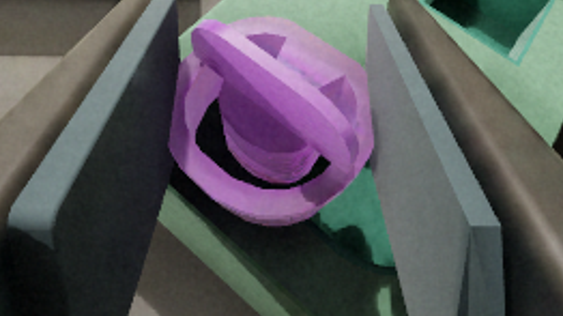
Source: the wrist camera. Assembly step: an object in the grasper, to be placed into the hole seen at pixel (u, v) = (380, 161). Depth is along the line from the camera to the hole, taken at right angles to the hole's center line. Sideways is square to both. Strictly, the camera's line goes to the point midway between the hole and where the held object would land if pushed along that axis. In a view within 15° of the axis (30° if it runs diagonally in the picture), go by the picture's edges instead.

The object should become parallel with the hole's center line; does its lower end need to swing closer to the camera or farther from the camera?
Closer

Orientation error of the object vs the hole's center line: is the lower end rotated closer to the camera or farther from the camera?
Farther
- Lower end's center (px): [271, 137]
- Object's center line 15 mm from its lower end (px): [271, 91]
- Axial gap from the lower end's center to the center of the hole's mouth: 1.9 mm
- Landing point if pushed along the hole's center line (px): [270, 142]
